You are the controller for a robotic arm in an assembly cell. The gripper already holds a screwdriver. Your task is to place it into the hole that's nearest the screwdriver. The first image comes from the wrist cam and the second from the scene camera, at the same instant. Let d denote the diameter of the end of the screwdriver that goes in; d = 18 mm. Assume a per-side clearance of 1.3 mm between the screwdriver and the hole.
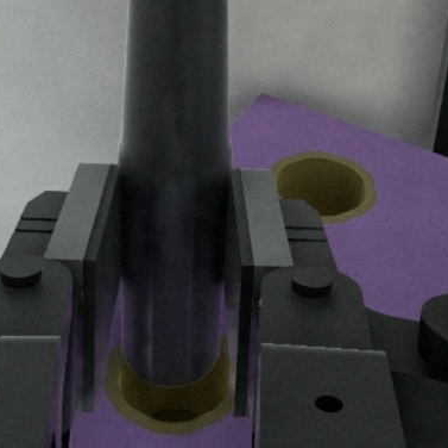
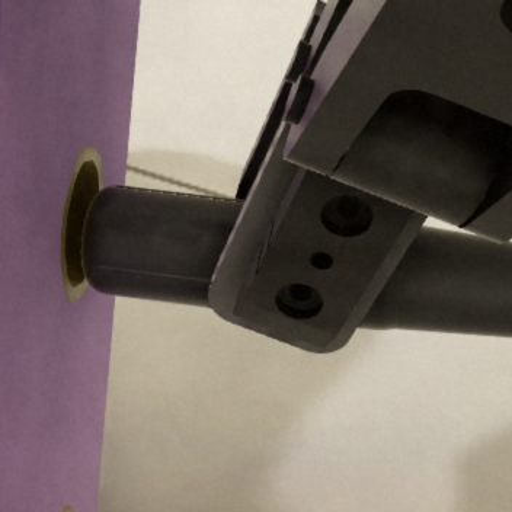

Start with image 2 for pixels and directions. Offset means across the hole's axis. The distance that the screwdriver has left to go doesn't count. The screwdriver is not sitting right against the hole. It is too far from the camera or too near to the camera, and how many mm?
Too far from the camera, by 3 mm.
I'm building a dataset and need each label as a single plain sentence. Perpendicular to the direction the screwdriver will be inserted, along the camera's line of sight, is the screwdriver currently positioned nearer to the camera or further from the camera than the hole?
It is positioned further from the camera.
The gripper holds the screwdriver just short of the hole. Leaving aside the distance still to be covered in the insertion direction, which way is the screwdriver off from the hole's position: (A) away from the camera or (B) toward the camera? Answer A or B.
A
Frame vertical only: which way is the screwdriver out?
Toward the bottom
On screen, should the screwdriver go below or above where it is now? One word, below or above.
above
